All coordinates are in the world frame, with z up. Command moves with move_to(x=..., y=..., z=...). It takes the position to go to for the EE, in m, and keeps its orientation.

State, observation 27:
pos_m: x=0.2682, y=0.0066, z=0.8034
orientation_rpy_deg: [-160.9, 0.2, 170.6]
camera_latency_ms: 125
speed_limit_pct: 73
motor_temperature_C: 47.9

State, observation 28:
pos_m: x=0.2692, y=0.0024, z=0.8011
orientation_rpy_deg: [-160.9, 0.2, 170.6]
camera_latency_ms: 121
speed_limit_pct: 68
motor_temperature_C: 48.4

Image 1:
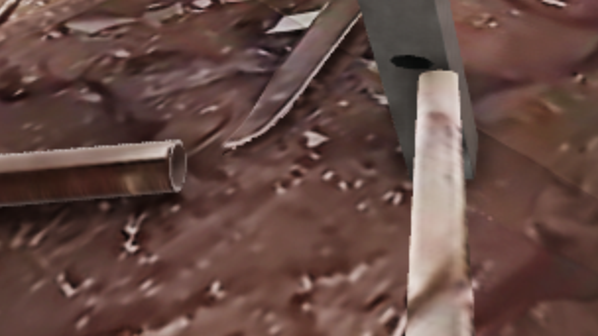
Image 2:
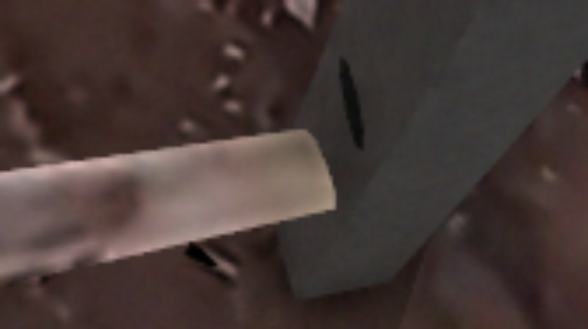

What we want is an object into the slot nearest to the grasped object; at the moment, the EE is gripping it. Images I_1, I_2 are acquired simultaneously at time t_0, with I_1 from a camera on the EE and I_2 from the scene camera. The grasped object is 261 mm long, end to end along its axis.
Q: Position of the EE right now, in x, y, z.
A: x=0.2692, y=0.0024, z=0.8011

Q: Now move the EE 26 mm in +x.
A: move_to(x=0.2952, y=0.0024, z=0.8011)

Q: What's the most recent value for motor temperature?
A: 48.4 C

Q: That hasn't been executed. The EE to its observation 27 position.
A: move_to(x=0.2682, y=0.0066, z=0.8034)
